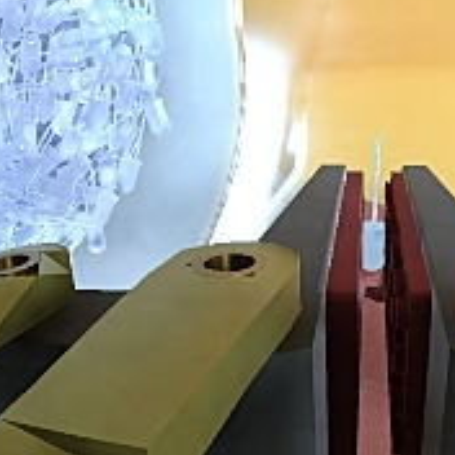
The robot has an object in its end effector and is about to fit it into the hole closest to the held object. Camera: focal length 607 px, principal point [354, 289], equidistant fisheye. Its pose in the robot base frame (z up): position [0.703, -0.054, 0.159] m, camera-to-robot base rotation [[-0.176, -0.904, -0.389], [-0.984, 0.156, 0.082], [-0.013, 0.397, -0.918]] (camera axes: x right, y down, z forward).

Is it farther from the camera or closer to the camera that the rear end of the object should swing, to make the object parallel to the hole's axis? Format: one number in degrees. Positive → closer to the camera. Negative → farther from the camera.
24
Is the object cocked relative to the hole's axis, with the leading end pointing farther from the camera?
no
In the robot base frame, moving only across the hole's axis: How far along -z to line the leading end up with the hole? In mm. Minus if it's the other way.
5.7
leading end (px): [371, 269]
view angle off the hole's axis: 43 deg
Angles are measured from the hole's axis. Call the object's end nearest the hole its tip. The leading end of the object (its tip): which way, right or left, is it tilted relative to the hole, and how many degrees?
Right, 2°
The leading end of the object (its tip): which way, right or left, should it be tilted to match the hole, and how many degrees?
Left, 2°
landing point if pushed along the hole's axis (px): [368, 310]
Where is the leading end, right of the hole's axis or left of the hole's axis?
left
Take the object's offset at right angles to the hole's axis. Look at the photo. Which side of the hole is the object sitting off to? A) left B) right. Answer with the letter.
A
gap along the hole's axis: 11.2 mm
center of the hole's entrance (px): [380, 287]
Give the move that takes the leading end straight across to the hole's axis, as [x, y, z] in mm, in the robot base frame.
[1.9, -2.8, -5.7]
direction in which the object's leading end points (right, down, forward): [-0.03, 0.92, 0.39]
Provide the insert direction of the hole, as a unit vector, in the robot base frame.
[-0.90, 0.20, -0.40]
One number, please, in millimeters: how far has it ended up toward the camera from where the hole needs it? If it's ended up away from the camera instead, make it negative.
+6.4 mm
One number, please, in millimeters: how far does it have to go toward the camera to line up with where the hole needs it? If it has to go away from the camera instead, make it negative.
-6.4 mm
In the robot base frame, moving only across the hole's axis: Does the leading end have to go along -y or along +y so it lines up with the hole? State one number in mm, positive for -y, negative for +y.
2.8
